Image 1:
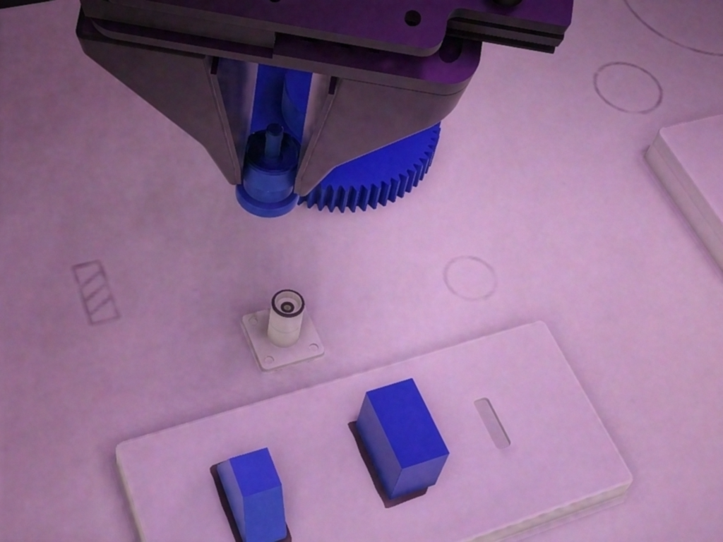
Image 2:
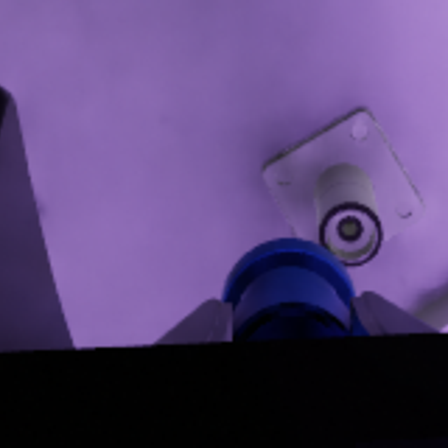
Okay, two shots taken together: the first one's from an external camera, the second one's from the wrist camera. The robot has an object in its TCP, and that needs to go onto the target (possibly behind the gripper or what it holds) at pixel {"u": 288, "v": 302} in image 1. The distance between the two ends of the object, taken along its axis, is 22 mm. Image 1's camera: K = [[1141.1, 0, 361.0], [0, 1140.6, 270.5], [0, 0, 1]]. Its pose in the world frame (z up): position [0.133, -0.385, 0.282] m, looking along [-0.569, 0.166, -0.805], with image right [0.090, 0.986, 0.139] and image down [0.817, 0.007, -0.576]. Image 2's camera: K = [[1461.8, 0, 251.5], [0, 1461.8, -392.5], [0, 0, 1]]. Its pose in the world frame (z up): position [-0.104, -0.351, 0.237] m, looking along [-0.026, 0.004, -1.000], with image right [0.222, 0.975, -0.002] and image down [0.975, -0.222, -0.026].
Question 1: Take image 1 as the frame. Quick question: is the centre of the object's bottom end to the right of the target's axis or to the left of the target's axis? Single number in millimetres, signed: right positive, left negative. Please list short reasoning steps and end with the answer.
Leading end at (267,194), target at (288,302)
Gap along the axis ≈ 33.4 mm
Pushed straight on, it lands at (257,276)
Its miss has a component of 33.8 px left
Scale that way ≈ 3.96 px/mm
Offset = 33.8 / 3.96 = 8.5 mm
Final answer: -8.5

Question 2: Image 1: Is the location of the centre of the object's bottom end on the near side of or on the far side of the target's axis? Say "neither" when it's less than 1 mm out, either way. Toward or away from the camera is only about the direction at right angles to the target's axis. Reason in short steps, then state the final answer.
Image 1: leading end at (267,194), target at (288,302)
Image 2: leading end at (288,304), target at (350,235)
Let g be the gap along the axis, d the offset away from image 1's camera, and s the offset to the right in image 1
s ≈ -8.5 mm
In image 1 it looks 24.0 mm out along the axis: 0.56 g + 0.83 d + 0.02 s = 24.0
In image 2 it looks 5.7 mm out along the axis: 0.37 g - 0.92 d + 0.09 s = 5.7
Solving: g = 33.6 mm, d = 6.5 mm
Final answer: Far side

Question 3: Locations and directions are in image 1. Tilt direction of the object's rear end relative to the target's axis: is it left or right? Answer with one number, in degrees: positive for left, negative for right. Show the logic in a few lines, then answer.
Leading end at (267,194)
20 mm back along its center line: (274,136)
If it were straight, that would be at (273,136)
The difference has a component of 0.4 px right
At about 4.62 px/mm, that's 0.4 / 4.62 = 0.1 mm
Its rear end leans asin(0.1 / 20) = 0° that way
Final answer: 0
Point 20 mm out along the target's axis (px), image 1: (295,255)
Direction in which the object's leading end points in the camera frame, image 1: [-0.14, 0.58, 0.80]
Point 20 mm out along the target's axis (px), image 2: (362,304)
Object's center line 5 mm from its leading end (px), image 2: (289,325)
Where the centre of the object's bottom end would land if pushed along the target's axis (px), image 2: (282,189)

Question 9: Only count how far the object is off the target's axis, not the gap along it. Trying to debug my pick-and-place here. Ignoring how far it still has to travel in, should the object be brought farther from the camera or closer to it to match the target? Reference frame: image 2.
Farther

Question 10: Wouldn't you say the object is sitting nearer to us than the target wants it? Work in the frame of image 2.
Yes
